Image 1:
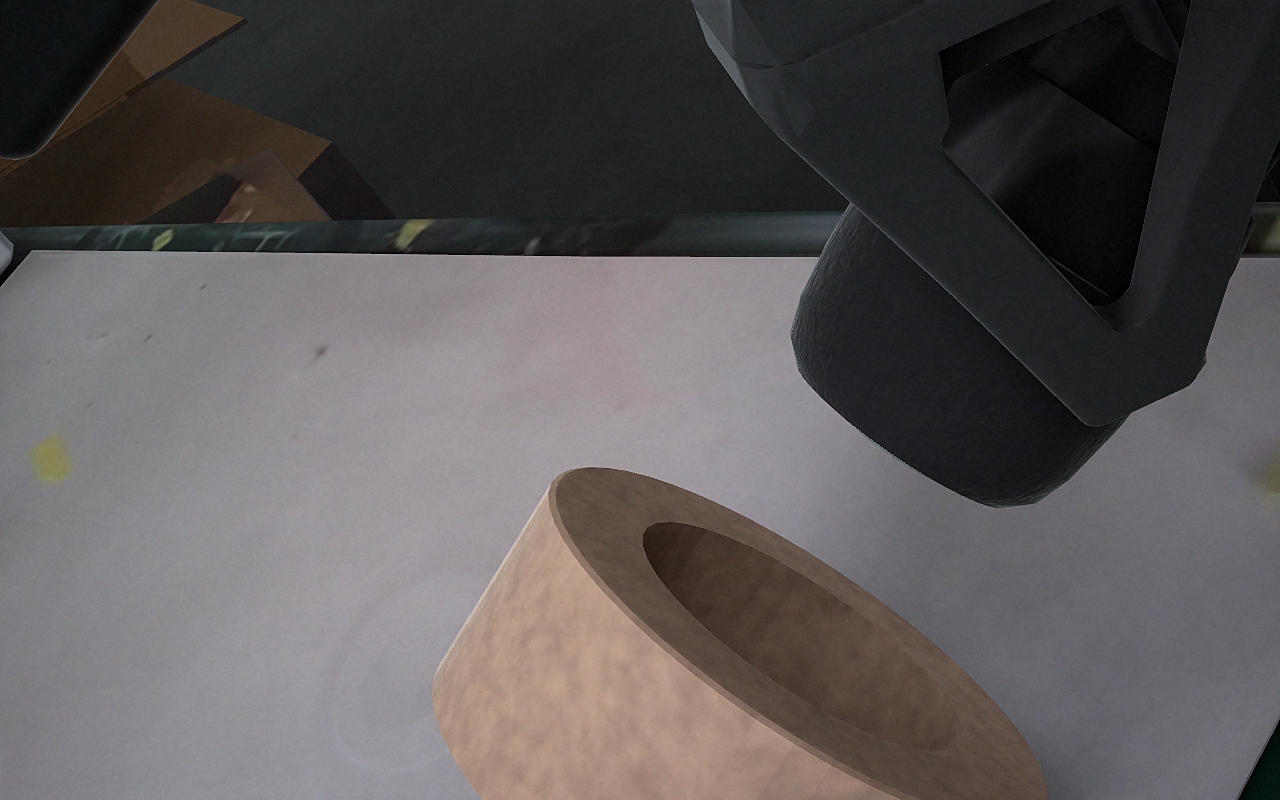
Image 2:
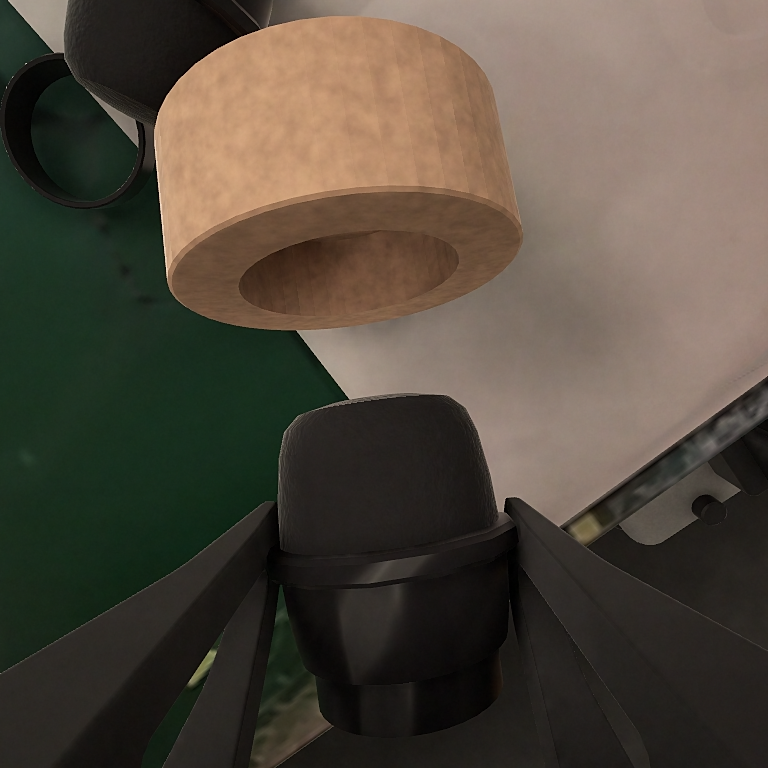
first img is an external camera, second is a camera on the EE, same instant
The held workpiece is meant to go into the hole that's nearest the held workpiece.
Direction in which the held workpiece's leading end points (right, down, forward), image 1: [-0.54, 0.81, 0.23]
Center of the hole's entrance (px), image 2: (350,281)

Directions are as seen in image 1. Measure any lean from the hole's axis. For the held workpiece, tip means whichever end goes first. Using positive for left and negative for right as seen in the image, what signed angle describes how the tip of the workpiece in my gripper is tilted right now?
2°

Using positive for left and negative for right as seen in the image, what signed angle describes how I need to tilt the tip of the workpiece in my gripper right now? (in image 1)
-2°
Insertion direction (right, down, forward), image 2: [-0.15, -0.98, 0.15]
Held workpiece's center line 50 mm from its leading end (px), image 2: (404,639)

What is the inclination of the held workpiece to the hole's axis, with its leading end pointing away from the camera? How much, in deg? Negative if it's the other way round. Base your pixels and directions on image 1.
0
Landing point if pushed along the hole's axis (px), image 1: (777,618)
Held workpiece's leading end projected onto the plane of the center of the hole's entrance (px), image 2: (353,274)
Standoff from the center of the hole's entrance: 29 mm
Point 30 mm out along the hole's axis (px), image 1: (923,449)
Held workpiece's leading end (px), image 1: (892,444)
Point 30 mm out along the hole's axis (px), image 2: (369,407)

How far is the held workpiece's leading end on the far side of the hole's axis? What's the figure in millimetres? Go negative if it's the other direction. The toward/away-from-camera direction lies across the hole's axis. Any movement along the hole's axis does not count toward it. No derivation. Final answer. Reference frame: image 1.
-2
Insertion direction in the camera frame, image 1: [-0.51, 0.83, 0.23]

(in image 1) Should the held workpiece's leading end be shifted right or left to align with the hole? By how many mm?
Right, 4 mm

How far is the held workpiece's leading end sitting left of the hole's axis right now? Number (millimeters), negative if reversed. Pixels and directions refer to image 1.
+4
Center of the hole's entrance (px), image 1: (802,631)
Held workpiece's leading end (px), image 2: (372,398)
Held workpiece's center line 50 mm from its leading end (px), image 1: (1117,125)

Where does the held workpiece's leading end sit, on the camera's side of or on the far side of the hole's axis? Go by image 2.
Camera's side

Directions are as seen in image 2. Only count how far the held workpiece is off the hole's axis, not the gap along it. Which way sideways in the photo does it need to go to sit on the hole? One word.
left
